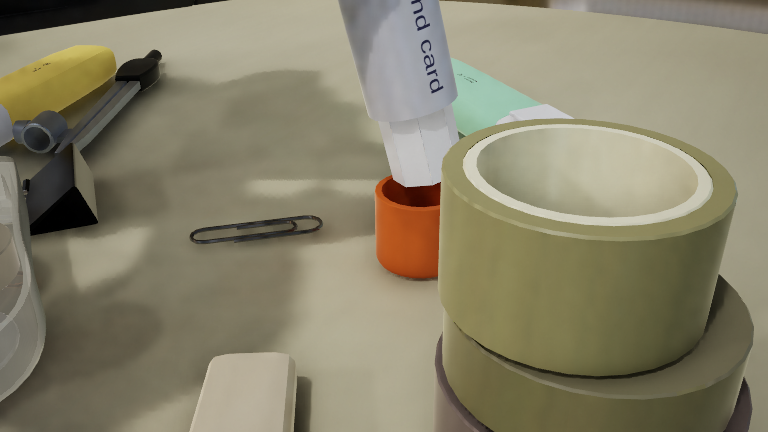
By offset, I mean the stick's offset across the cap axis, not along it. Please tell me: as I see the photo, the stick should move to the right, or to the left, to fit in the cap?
To the left
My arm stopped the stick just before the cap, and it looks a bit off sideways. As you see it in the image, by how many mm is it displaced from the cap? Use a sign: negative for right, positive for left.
-1.9 mm
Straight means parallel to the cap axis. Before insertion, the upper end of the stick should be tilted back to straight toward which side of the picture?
Right
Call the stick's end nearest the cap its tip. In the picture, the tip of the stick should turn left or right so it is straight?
left
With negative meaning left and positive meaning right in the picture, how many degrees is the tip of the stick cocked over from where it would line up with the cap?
13.3°
